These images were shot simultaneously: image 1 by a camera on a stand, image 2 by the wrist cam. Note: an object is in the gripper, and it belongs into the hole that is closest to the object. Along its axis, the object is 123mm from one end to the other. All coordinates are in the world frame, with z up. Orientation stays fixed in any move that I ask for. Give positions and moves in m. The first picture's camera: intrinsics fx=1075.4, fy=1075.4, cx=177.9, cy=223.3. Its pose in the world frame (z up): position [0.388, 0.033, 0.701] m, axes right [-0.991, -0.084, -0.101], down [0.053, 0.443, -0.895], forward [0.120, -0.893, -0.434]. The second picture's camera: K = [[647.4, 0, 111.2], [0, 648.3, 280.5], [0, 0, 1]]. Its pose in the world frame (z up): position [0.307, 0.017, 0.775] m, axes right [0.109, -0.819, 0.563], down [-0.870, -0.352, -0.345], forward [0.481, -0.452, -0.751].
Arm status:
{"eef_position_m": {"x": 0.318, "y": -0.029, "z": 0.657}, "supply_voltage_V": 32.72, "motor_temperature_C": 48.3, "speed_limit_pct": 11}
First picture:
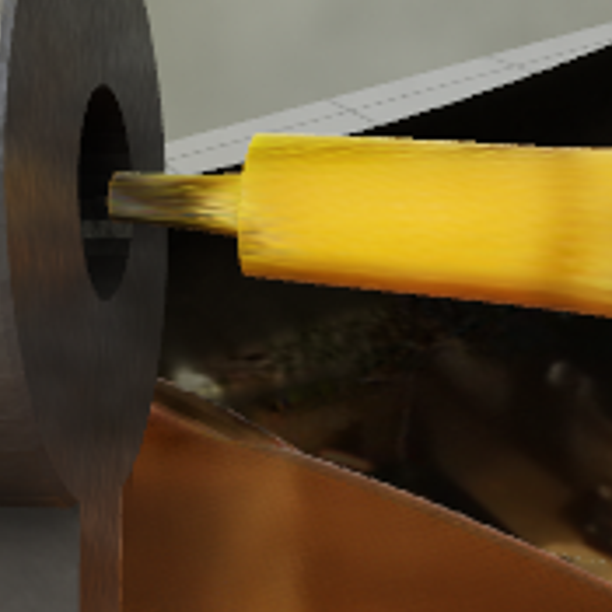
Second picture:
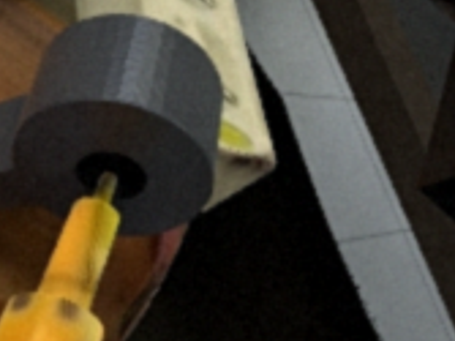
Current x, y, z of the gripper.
{"x": 0.318, "y": -0.029, "z": 0.657}
